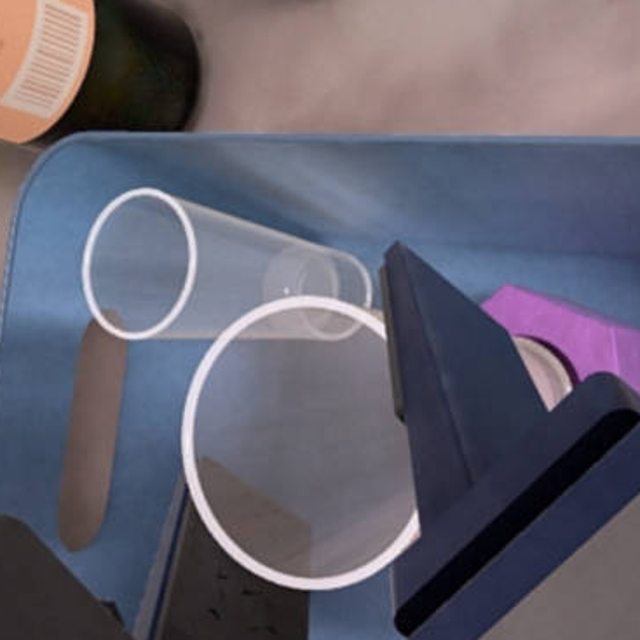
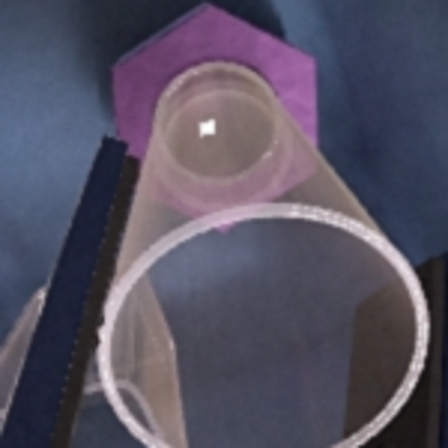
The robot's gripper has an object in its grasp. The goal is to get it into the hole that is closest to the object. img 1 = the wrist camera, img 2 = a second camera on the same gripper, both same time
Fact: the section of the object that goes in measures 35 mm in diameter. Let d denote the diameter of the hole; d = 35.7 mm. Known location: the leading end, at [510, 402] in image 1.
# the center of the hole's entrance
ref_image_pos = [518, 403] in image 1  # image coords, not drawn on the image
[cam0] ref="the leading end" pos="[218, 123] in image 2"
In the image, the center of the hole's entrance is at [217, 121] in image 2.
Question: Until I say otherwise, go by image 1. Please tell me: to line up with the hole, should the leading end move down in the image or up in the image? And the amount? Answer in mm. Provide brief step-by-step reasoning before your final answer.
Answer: Leading end at [510, 402], hole at [518, 403]
Gap along the axis ≈ 4.8 mm
Pushed straight in, it lands at [518, 402]
Its miss has a component of 0.3 px up in the image
Scale that way ≈ 3.87 px/mm
Offset = 0.3 / 3.87 = 0.1 mm
Answer: Down, 0.1 mm

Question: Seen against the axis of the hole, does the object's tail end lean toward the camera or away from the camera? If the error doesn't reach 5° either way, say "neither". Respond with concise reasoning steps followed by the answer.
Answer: Leading end at [510, 402]
50 mm back along its center line: [435, 416]
If it were straight, that would be at [410, 403]
The difference has a component of 23.8 px toward the camera
At about 4.17 px/mm, that's 23.8 / 4.17 = 5.7 mm
Its tail end leans asin(5.7 / 50) = 7° that way, so its leading end points away from the camera
Answer: Toward

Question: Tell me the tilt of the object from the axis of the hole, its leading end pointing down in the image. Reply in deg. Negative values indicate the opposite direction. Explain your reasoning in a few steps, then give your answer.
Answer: Leading end at [510, 402]
50 mm back along its center line: [435, 416]
If it were straight, that would be at [410, 403]
The difference has a component of 13.1 px down in the image
At about 4.81 px/mm, that's 13.1 / 4.81 = 2.7 mm
Its tail end leans asin(2.7 / 50) = 3° that way, so its leading end points up in the image
Answer: -3

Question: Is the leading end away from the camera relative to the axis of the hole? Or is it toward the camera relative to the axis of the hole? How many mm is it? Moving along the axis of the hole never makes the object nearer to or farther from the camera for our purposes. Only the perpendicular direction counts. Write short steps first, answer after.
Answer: Leading end at [510, 402], hole at [518, 403]
Gap along the axis ≈ 4.8 mm
Pushed straight in, it lands at [518, 402]
Its miss has a component of 0.7 px away from the camera
Scale that way ≈ 3.53 px/mm
Offset = 0.7 / 3.53 = 0.2 mm
Answer: Away, 0.2 mm
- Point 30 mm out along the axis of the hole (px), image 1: [465, 403]
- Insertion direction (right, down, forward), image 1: [0.47, 0.09, 0.88]
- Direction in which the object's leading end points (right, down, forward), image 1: [0.37, 0.04, 0.93]
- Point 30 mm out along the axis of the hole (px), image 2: [224, 143]
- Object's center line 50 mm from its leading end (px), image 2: [233, 198]
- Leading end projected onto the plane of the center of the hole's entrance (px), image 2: [217, 120]
